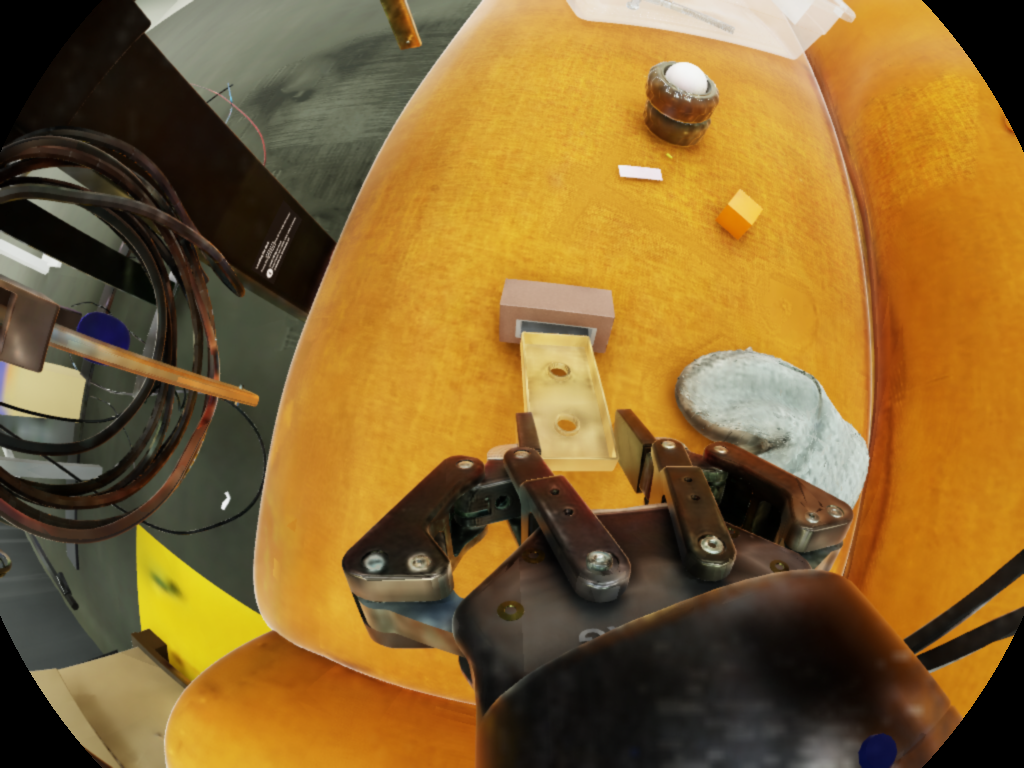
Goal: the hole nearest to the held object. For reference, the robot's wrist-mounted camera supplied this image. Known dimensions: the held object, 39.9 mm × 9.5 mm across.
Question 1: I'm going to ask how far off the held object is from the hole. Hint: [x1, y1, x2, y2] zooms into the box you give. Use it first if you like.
[390, 240, 660, 510]
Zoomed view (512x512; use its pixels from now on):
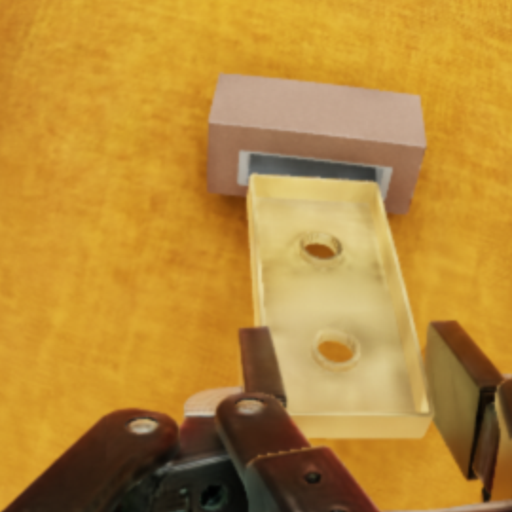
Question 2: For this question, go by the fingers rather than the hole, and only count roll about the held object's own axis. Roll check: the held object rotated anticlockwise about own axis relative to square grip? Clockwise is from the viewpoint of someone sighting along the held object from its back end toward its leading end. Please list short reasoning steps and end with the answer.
Across its leading end, its midline runs from (248, 185) to (374, 193)
Square in the fingers, that would run from (247, 189) to (375, 189)
So it's rolled about 4° clockwise
So: no
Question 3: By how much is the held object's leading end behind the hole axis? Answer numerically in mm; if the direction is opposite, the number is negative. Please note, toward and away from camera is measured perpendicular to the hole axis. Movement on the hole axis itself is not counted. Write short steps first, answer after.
Leading end at (312, 189), hole at (314, 175)
Gap along the axis ≈ 8.3 mm
Pushed straight in, it lands at (313, 171)
Its miss has a component of 4.1 px toward the viewer
Scale that way ≈ 2.39 px/mm
Offset = 4.1 / 2.39 = 1.7 mm
So: -1.7
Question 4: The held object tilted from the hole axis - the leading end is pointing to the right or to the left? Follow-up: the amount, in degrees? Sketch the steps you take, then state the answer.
Leading end at (312, 189)
50 mm back along its center line: (331, 308)
If it were straight, that would be at (304, 316)
The difference has a component of 26.2 px to the right
At about 3.83 px/mm, that's 26.2 / 3.83 = 6.8 mm
Its back end leans asin(6.8 / 50) = 8° that way, so its leading end points to the left
So: 8° left
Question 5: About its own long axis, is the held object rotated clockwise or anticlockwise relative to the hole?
clockwise
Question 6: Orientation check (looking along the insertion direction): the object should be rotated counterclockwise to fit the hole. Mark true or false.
True
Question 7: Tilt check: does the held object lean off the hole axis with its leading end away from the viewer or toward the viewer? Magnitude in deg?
4° away
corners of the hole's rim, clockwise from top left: (247, 153), (384, 168), (377, 198), (245, 183)
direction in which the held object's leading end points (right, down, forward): [-0.02, -0.70, 0.71]
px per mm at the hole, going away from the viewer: 2.4
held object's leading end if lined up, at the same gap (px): (313, 193)
